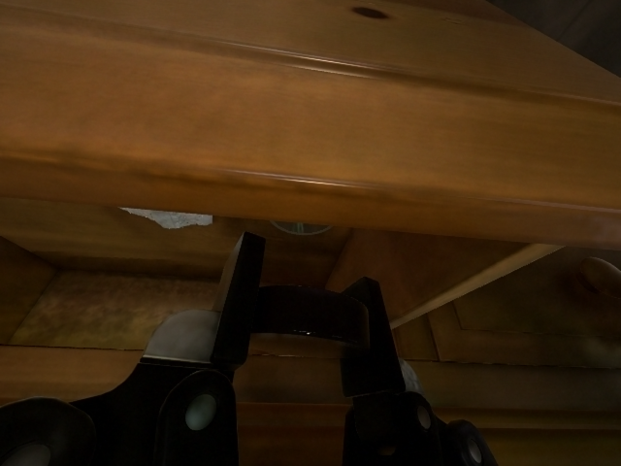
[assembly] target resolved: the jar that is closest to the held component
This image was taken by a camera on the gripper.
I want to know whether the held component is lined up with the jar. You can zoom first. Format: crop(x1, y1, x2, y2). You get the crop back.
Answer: crop(170, 150, 460, 440)
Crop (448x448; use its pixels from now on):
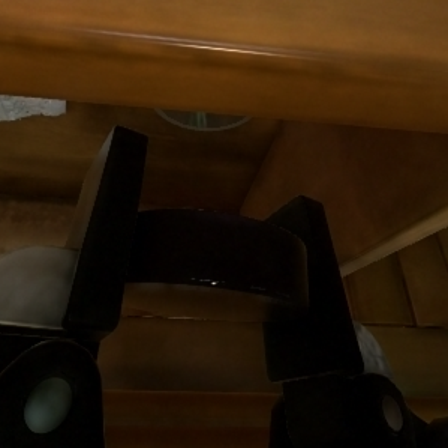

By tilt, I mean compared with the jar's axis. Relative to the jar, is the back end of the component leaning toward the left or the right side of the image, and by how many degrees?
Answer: Toward the left side, 4 degrees

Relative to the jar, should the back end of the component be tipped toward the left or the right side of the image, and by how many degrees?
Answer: Toward the right side, 4 degrees

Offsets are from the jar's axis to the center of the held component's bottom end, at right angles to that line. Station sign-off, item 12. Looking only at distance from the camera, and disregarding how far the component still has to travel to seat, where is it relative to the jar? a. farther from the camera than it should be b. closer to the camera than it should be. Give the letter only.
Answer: b

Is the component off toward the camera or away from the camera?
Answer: toward the camera

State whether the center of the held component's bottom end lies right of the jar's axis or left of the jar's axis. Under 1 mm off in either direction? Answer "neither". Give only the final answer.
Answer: right

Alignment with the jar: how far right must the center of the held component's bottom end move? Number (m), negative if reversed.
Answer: -0.002
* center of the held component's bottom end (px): (205, 246)
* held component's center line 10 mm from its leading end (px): (200, 295)
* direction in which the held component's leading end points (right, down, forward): [0.08, -0.82, 0.57]
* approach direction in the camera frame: [0.02, -0.82, 0.57]
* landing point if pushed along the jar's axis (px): (212, 77)
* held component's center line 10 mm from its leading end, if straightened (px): (203, 295)
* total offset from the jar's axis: 0.011 m
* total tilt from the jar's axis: 4 degrees
